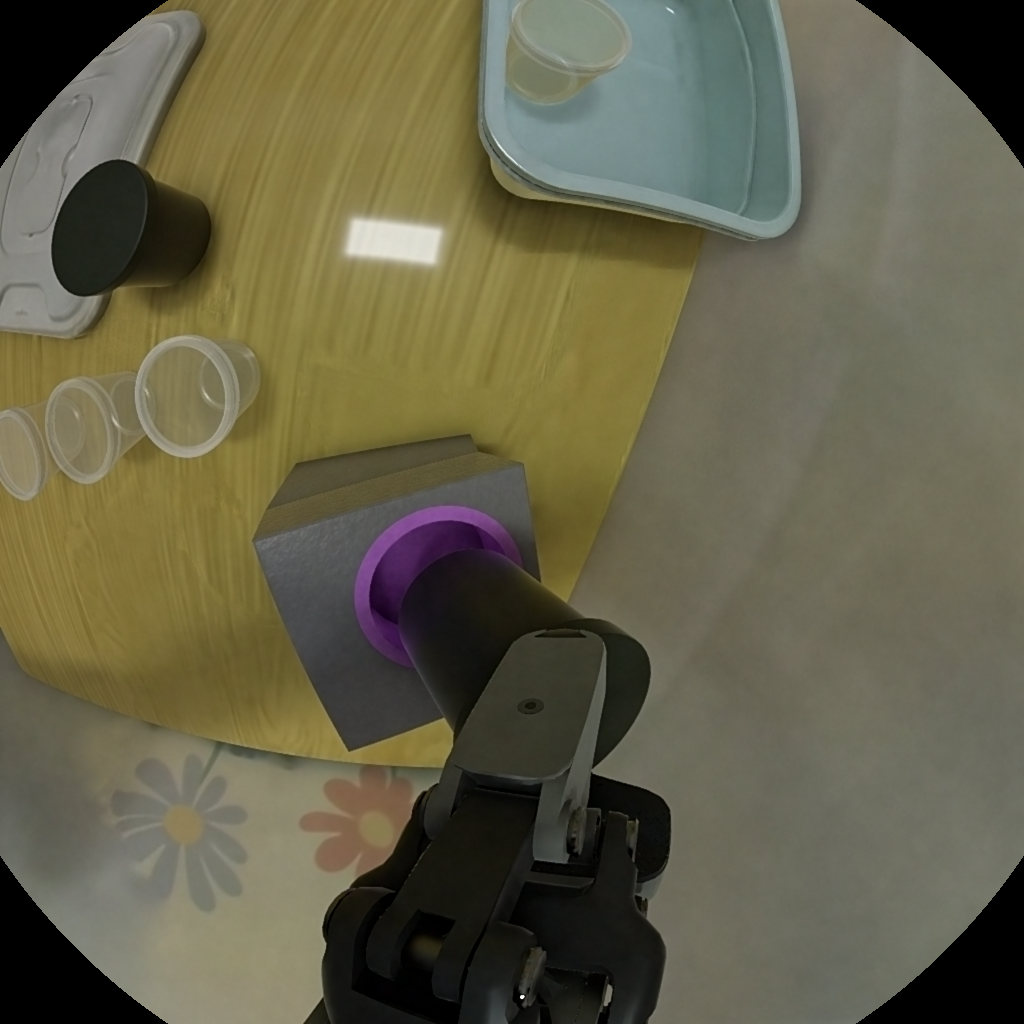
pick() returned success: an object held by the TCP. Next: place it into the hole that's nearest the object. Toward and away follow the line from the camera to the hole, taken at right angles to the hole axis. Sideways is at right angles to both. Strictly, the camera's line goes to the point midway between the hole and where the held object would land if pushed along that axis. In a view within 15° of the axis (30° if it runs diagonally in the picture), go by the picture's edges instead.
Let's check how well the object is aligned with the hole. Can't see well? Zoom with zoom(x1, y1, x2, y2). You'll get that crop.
zoom(300, 440, 610, 750)
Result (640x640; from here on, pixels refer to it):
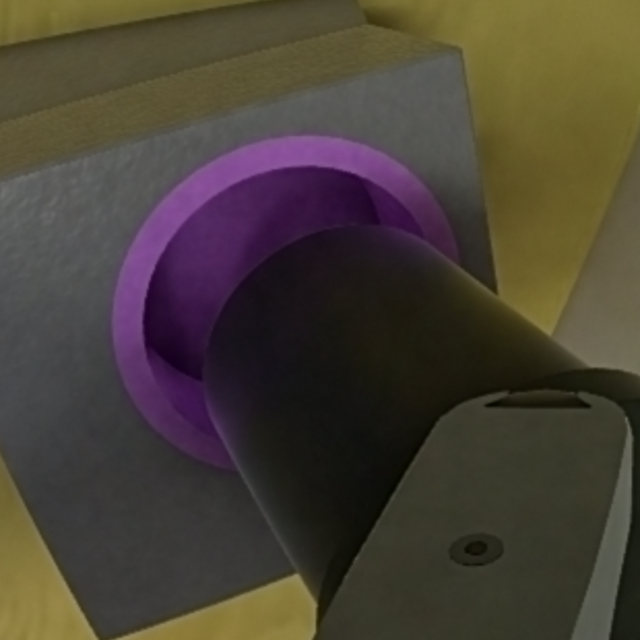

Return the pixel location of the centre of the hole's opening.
[297, 317]

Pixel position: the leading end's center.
[336, 352]

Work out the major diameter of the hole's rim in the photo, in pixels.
307

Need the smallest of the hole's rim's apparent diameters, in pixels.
270

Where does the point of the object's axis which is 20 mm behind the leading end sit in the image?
[381, 403]

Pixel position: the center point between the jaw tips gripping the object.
[578, 550]

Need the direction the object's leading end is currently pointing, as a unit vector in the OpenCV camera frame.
[-0.49, -0.28, 0.83]

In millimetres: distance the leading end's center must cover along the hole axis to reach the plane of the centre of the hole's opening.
7 mm

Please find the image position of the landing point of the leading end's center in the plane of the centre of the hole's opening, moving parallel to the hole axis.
[325, 338]

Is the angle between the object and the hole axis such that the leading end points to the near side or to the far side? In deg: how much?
5° to the near side

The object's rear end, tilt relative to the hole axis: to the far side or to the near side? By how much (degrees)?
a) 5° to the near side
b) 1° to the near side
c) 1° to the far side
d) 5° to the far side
d

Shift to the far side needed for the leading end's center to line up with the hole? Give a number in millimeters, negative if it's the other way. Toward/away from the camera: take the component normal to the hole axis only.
-8

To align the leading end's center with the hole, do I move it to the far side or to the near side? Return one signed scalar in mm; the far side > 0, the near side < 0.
-8

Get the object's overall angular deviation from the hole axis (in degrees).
5
